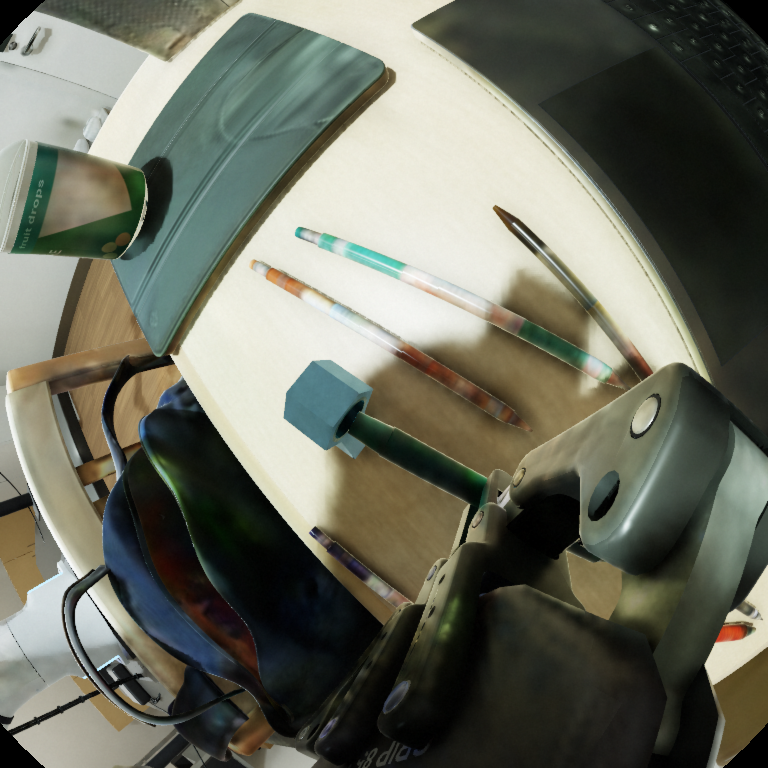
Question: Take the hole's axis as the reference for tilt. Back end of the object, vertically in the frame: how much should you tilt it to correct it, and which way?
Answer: 5.6°, down

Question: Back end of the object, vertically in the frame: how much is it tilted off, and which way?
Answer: 5.6°, up

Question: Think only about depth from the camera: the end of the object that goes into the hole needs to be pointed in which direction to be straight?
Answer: Away from the camera

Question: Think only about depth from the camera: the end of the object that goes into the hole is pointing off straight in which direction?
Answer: Toward the camera

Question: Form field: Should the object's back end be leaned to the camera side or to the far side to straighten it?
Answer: The back end should be leaned 12.6° to the camera side.
